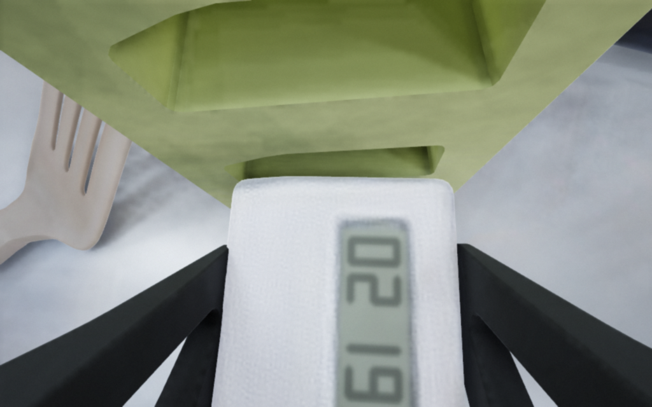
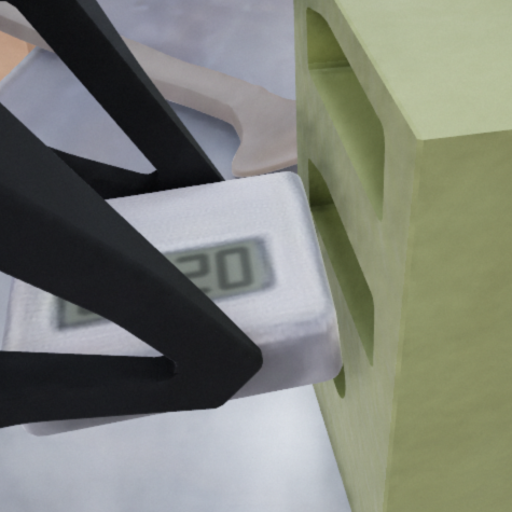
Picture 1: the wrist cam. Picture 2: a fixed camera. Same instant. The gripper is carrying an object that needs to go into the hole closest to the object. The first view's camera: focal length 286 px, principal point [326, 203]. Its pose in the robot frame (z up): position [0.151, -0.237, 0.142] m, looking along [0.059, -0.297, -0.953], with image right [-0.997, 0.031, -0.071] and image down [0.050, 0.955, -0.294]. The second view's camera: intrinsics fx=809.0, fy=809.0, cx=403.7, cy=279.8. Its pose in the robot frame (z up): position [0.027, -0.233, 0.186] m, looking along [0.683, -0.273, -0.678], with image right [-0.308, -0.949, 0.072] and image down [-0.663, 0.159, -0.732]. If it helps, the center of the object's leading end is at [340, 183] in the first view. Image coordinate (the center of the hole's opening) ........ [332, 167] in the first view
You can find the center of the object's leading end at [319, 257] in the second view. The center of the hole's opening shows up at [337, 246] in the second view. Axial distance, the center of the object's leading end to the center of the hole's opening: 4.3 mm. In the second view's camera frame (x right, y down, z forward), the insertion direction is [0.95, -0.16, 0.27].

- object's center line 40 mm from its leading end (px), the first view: [336, 353]
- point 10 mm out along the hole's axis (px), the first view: [334, 204]
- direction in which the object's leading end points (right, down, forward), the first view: [0.04, -0.98, 0.20]
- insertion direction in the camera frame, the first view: [-0.03, -0.95, 0.30]
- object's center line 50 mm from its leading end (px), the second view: [72, 302]
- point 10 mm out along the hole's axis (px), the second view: [291, 254]
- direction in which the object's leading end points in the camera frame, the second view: [0.97, -0.18, 0.15]
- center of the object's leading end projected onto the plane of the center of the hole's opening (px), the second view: [340, 254]
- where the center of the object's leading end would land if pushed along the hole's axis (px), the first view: [340, 168]
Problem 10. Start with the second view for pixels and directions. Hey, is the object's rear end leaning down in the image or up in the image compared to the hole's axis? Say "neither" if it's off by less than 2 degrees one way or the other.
neither
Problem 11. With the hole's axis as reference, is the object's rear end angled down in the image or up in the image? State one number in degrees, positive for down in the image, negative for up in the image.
1
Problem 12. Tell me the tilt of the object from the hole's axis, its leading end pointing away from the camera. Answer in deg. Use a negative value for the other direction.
-7
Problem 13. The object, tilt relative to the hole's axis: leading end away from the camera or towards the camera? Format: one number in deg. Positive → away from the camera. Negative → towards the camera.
-7
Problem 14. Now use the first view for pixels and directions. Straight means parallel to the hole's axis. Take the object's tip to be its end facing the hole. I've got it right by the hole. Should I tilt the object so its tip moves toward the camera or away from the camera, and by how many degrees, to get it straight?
Tip away from the camera, 6°
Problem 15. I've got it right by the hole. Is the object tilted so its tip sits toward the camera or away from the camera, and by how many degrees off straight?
Tip toward the camera, 6°
